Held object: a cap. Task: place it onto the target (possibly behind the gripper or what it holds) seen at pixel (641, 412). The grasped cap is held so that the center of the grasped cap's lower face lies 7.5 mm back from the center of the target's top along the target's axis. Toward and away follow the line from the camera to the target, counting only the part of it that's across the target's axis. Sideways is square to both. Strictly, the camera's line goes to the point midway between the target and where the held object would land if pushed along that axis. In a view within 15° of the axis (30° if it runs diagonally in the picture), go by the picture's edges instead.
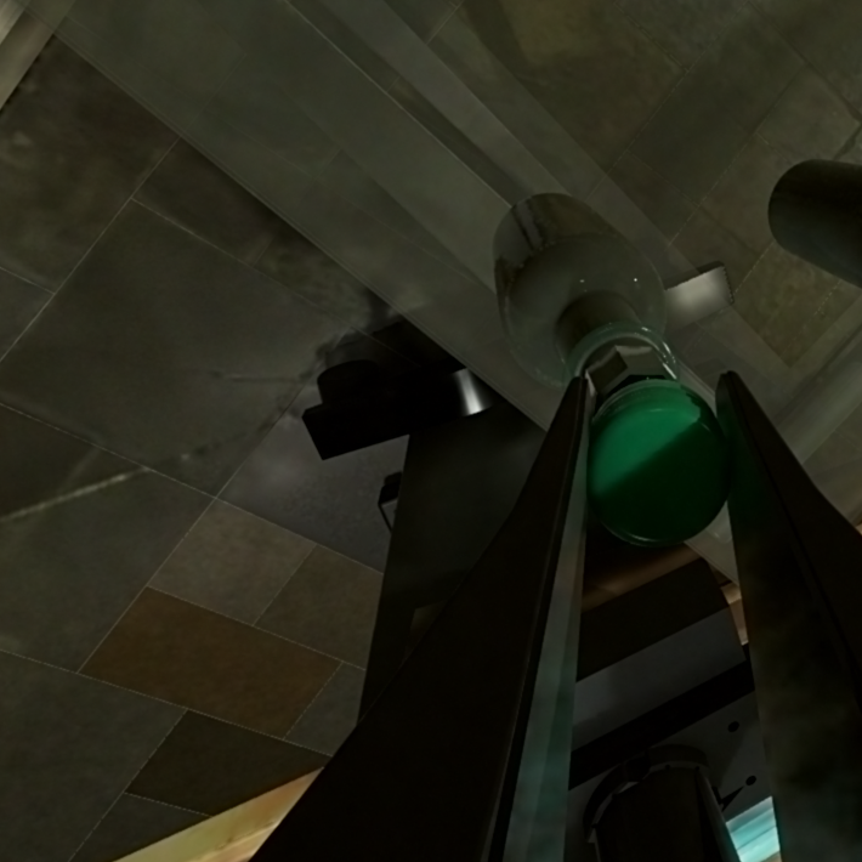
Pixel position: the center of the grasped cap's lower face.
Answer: (654, 445)
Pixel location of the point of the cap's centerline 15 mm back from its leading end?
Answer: (659, 474)
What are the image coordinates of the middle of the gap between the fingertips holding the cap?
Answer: (649, 383)
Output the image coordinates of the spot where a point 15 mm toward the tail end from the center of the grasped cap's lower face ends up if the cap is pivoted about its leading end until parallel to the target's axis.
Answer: (677, 488)
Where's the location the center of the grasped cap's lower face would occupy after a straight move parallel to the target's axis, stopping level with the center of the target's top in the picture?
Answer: (645, 427)
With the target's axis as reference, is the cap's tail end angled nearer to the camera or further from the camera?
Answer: nearer
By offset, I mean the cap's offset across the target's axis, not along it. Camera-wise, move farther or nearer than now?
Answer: Nearer
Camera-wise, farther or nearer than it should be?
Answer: Farther
